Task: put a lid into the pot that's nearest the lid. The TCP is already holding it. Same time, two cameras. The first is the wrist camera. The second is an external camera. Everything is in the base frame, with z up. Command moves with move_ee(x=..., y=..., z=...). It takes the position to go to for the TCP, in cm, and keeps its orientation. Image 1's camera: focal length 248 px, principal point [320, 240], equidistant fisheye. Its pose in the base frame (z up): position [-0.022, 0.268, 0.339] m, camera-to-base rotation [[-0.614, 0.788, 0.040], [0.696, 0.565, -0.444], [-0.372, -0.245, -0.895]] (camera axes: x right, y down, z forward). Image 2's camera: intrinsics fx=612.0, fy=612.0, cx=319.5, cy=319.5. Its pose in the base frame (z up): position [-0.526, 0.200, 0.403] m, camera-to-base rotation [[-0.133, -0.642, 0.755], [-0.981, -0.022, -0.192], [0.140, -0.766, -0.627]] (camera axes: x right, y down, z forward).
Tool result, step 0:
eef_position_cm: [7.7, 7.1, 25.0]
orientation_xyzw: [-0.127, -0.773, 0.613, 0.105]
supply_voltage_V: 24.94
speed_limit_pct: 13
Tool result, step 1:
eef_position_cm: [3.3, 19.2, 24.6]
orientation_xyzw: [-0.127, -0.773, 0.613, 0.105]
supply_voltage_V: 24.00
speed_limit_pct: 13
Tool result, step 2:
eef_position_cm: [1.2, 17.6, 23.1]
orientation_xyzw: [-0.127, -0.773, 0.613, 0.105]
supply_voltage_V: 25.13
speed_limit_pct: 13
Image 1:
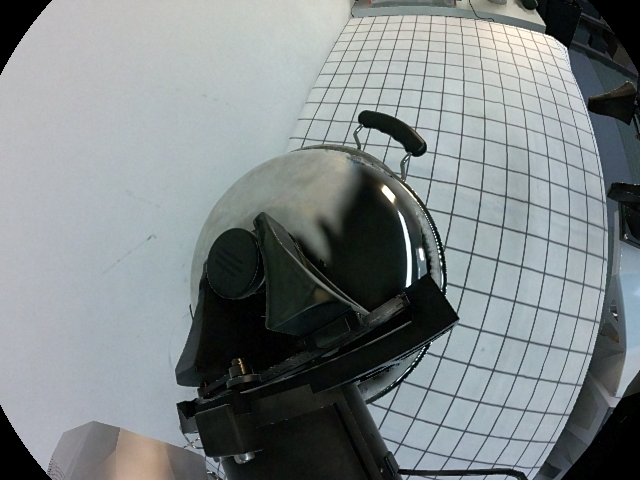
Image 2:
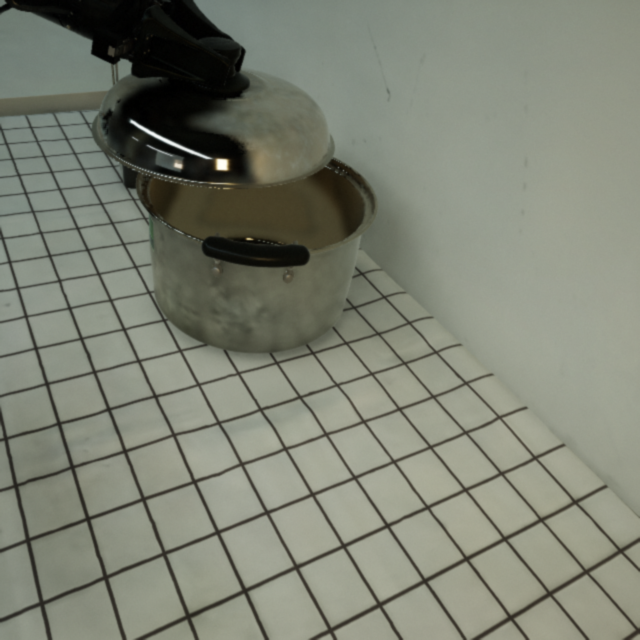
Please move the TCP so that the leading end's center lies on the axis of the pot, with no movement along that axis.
move_ee(x=-0.6, y=13.5, z=23.1)
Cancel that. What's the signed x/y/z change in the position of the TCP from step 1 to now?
[-2.1, -1.6, -1.5]
